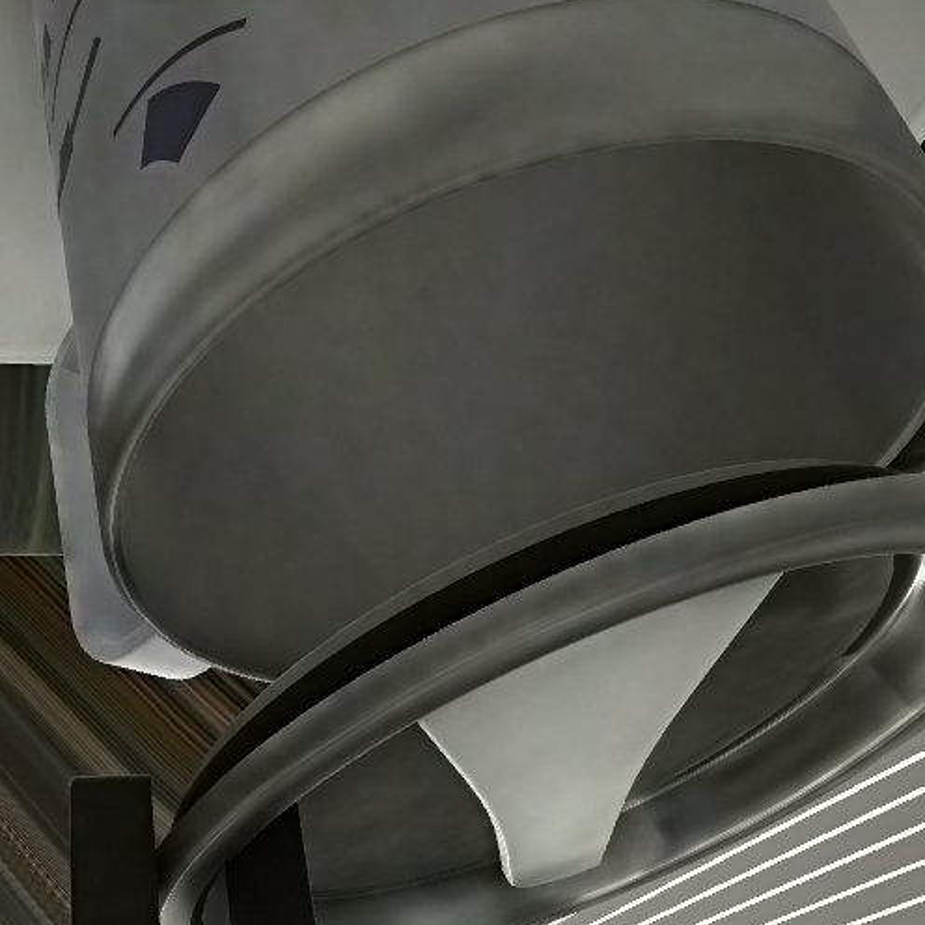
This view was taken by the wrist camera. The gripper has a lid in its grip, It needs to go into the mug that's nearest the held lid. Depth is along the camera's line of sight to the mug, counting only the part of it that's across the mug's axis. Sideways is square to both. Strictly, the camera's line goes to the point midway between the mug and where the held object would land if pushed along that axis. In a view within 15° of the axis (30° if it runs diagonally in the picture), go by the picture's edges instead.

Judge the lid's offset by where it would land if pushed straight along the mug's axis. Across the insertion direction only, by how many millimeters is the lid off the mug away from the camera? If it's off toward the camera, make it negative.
+7 mm
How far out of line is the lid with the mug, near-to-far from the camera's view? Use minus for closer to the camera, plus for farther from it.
+7 mm
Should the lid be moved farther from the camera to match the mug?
No
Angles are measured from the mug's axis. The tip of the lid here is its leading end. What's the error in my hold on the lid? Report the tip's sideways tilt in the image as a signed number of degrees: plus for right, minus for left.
-9°
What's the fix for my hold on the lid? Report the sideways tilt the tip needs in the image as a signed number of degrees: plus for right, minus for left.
9°
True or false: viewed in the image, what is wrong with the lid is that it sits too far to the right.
False
